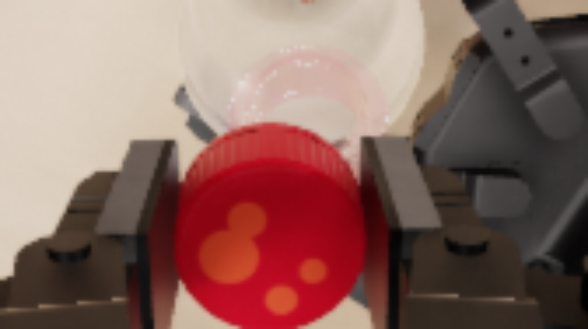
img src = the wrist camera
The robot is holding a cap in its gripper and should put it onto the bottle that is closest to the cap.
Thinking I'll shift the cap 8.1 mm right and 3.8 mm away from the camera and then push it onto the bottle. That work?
Yes. It's already straight, so go ahead.
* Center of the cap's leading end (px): (269, 207)
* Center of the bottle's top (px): (310, 149)
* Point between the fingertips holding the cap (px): (270, 212)
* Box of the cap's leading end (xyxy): [178, 121, 360, 287]
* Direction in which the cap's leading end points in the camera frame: [-0.04, -0.37, 0.93]
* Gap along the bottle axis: 32.8 mm
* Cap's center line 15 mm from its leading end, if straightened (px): (271, 250)
